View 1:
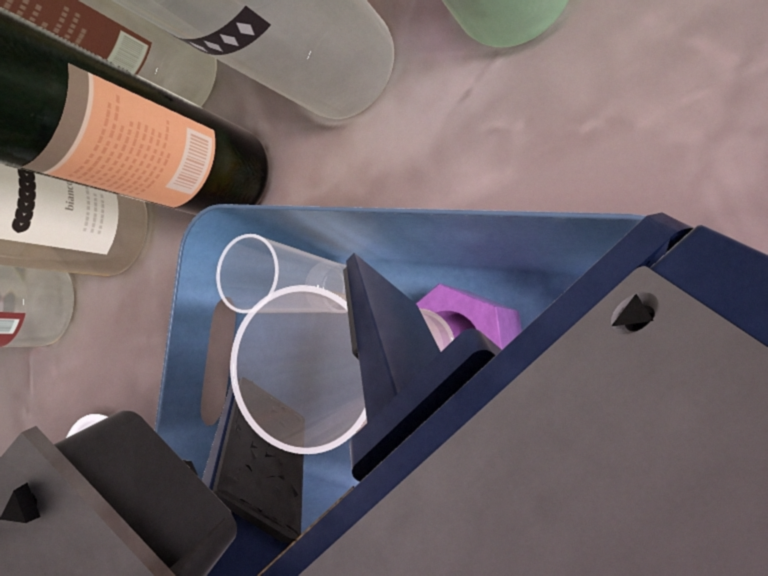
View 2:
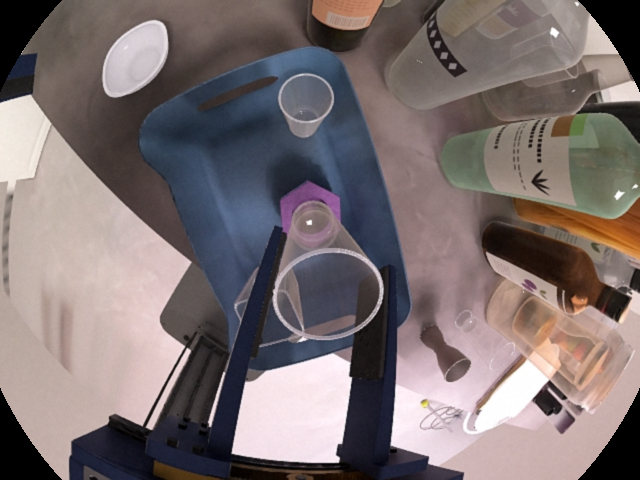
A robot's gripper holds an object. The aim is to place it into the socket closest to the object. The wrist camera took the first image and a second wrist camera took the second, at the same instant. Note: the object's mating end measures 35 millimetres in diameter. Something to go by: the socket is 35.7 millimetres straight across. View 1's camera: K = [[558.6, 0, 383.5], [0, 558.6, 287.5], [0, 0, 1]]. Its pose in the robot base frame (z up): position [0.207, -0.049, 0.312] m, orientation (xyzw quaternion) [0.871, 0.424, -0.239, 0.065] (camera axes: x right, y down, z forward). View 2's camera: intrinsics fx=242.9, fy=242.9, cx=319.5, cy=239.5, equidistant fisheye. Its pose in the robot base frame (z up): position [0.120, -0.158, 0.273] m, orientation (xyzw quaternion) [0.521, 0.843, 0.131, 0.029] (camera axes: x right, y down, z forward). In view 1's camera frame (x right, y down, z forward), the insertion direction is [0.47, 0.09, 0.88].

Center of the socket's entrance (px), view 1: (446, 346)
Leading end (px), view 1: (418, 346)
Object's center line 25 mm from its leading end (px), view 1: (399, 350)
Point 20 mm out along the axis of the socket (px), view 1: (430, 346)
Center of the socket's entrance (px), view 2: (310, 215)
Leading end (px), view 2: (313, 221)
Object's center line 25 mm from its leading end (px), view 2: (315, 232)
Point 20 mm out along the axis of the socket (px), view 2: (312, 219)
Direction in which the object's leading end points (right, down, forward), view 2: [-0.09, -0.37, 0.92]
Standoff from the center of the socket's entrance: 32 mm
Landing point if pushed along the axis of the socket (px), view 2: (310, 215)
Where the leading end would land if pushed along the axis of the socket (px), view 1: (445, 346)
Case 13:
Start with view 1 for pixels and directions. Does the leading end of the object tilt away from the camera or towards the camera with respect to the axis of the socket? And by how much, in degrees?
7 deg away
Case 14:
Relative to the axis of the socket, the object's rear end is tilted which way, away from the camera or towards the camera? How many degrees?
7 deg towards
